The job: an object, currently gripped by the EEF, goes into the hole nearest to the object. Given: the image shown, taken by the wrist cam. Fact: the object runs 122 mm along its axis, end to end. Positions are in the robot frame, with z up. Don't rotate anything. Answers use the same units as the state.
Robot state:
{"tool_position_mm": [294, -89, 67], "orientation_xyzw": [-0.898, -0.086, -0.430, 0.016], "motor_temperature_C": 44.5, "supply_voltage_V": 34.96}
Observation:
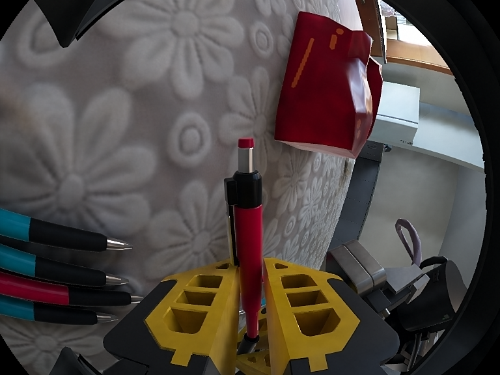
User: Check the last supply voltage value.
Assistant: 34.96 V
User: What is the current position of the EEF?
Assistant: [294, -89, 67]
